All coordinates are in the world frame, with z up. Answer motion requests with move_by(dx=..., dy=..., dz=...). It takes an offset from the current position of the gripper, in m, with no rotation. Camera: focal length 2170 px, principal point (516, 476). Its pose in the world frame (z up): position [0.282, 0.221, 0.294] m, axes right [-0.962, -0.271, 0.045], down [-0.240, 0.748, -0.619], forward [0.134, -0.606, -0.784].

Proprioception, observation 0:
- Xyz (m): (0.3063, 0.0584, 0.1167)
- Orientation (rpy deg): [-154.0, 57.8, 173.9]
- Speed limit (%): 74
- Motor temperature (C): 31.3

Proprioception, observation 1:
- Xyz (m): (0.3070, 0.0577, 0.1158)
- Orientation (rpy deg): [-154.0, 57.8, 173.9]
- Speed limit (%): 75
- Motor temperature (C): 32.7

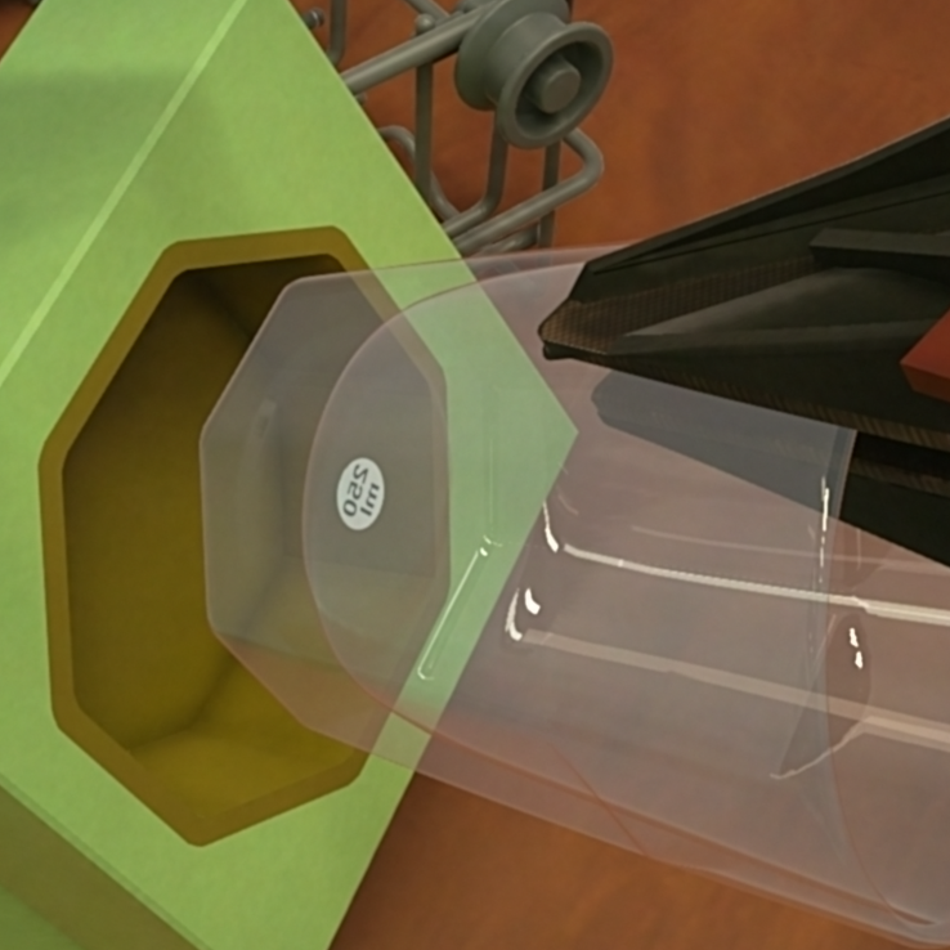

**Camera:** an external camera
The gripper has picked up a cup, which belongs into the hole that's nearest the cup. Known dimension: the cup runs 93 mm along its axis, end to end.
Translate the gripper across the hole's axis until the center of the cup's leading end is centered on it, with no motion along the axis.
move_by(dx=0.0037, dy=0.0107, dz=0.0026)
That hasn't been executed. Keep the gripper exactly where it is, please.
move_by(dx=0.0000, dy=0.0000, dz=0.0000)
